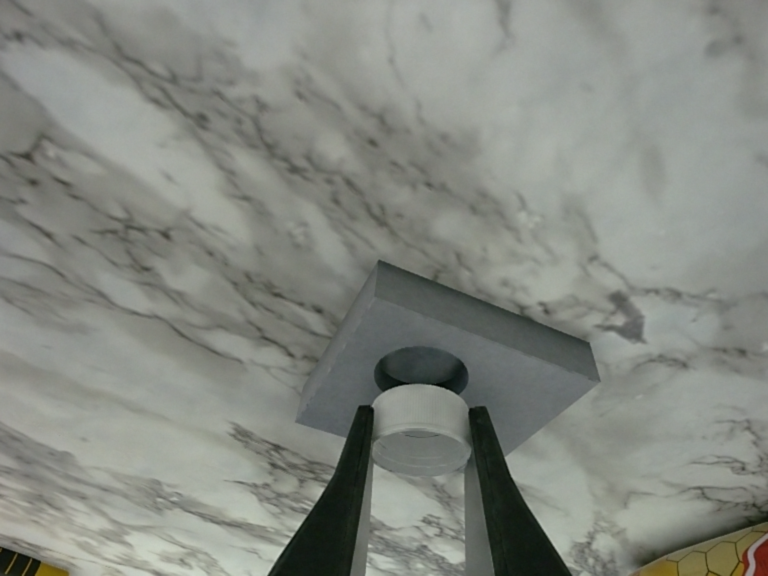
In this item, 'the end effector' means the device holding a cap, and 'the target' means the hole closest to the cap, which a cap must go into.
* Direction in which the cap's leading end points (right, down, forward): [0.06, -0.73, 0.68]
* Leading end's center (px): (419, 409)
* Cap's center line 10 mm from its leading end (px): (419, 438)
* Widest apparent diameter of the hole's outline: 95 px
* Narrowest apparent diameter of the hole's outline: 59 px
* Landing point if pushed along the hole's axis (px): (420, 369)
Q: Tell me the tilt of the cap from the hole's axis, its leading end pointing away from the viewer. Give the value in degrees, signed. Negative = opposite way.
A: -4
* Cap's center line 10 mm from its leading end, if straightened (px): (419, 437)
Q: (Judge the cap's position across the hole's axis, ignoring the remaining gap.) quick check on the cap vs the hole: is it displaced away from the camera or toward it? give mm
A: toward the camera, 4.3 mm
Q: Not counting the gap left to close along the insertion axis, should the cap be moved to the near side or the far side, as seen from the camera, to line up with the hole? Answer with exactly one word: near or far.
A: far
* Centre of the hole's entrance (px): (420, 377)
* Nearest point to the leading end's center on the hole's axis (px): (419, 416)
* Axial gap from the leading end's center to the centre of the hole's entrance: 15.5 mm
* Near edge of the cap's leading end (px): (420, 382)
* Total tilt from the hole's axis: 4°
